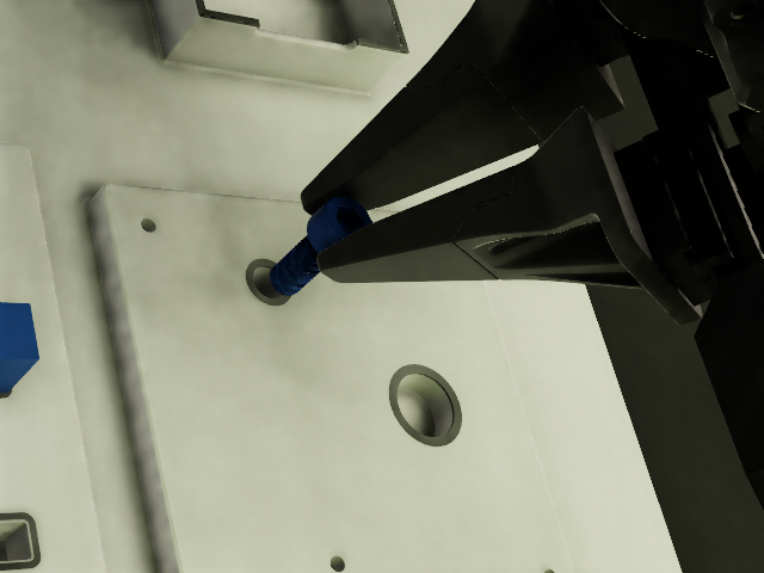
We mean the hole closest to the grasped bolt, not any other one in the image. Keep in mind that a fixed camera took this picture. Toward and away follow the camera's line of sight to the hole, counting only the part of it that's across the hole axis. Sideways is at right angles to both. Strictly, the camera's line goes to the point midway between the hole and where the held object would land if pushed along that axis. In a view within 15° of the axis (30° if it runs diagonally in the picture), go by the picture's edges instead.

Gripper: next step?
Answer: Move the grasped bolt 2.2 mm toward the top of the picture and 5.1 mm to the far side. Then push it straight in.
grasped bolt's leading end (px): [283, 281]
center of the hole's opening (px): [269, 282]
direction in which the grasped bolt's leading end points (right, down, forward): [-0.56, 0.47, 0.68]
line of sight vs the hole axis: 43.1 degrees
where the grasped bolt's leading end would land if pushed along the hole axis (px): [263, 299]
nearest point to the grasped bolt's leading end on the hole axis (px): [288, 264]
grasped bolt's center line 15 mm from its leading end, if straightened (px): [317, 250]
